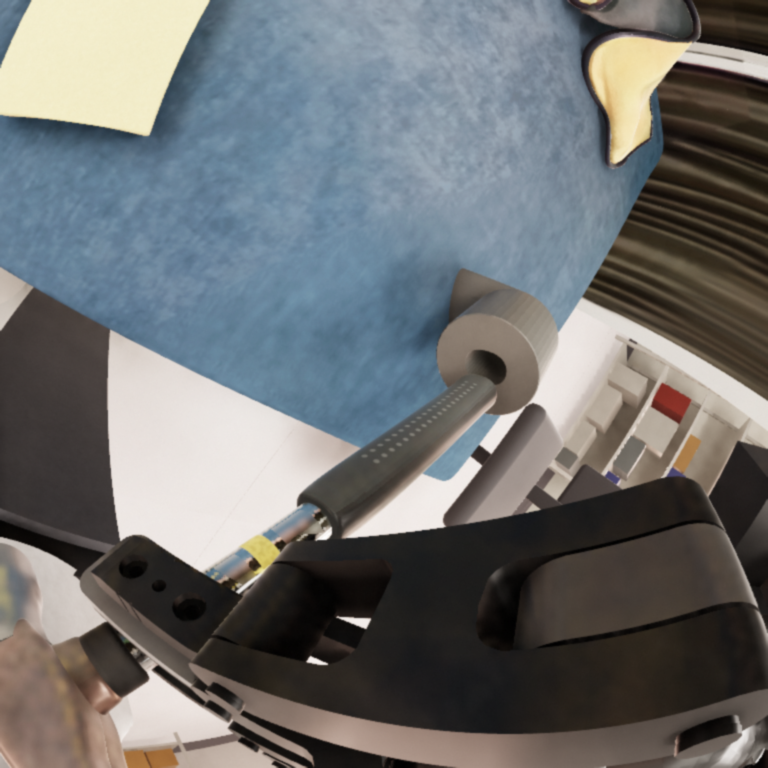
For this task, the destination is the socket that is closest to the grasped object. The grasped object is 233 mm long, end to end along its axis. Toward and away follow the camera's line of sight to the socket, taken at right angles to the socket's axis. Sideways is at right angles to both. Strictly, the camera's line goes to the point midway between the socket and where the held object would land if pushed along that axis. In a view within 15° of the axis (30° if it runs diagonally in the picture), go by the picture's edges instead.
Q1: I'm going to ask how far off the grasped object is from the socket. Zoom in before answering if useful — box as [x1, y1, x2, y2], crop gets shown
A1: [330, 250, 560, 480]
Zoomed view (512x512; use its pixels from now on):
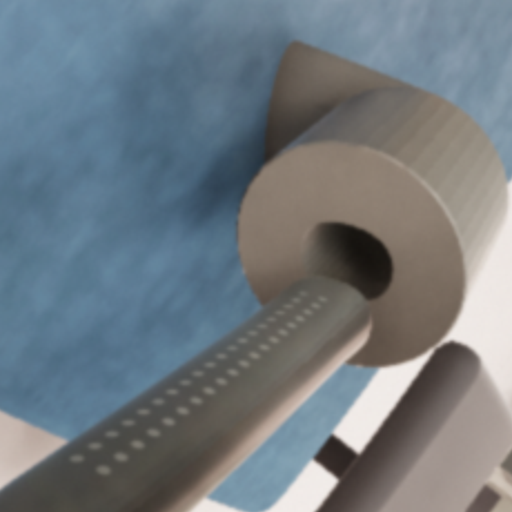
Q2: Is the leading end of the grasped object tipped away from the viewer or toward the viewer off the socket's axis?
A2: Away
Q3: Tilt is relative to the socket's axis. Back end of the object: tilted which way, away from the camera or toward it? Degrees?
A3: Toward the camera, 11.7°
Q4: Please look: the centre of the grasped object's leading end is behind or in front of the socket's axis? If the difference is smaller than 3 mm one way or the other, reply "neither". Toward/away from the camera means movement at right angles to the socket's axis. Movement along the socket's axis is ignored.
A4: Behind
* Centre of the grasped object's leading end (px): (330, 311)
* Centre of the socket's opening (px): (345, 261)
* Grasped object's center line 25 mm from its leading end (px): (291, 344)
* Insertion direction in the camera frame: [0.57, -0.47, 0.67]
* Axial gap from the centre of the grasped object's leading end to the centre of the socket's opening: 11.3 mm
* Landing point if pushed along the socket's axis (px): (347, 290)
